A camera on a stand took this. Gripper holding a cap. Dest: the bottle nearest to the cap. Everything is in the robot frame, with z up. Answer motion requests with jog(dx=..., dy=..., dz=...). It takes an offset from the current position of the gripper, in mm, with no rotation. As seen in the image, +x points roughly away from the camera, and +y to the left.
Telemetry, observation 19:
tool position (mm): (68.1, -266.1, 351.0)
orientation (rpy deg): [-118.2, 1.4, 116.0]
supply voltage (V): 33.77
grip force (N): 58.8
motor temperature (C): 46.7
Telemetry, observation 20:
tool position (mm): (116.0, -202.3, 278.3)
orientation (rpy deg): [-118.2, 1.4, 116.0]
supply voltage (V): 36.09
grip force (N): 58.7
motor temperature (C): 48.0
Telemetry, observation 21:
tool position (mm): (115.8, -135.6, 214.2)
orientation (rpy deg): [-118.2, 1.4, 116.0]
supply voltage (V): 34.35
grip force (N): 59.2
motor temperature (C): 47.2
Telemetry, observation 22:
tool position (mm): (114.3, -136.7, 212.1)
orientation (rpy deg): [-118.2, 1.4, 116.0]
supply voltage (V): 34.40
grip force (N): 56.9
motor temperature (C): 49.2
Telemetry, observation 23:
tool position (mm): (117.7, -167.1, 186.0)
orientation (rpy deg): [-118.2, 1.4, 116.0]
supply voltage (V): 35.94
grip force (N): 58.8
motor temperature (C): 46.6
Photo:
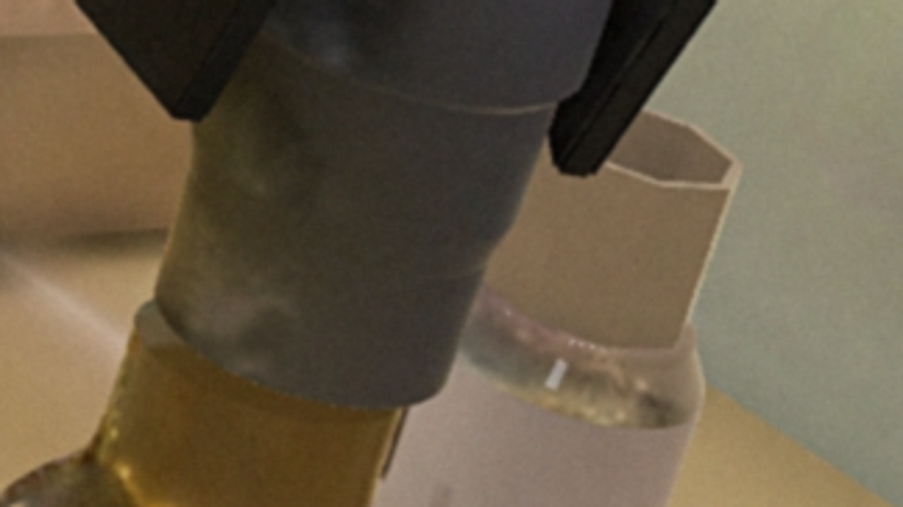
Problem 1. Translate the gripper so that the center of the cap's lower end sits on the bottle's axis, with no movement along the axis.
jog(dx=2.3, dy=2.0, dz=0.0)
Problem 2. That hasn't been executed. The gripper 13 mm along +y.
jog(dx=0.0, dy=13.0, dz=0.0)
